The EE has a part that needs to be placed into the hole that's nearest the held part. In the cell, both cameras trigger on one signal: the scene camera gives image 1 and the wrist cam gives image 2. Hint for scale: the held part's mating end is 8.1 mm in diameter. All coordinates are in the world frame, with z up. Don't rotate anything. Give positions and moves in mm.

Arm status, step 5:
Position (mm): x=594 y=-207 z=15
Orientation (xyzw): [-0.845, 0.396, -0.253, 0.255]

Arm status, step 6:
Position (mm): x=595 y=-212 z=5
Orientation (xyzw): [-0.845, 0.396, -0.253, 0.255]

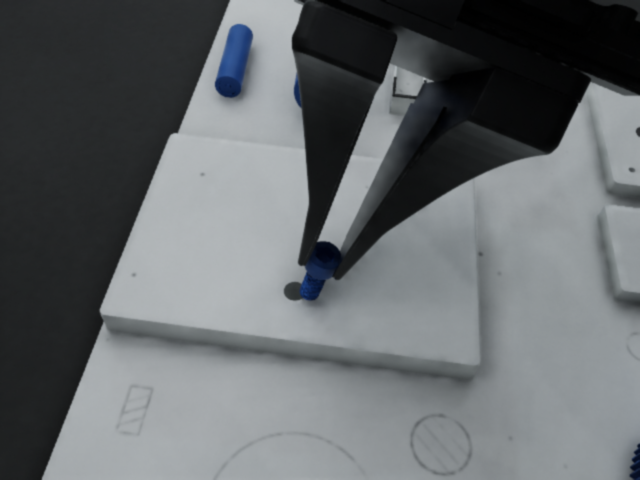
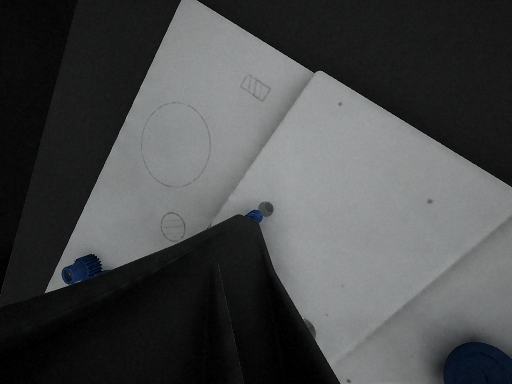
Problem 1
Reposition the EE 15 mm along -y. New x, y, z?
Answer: x=595 y=-227 z=5
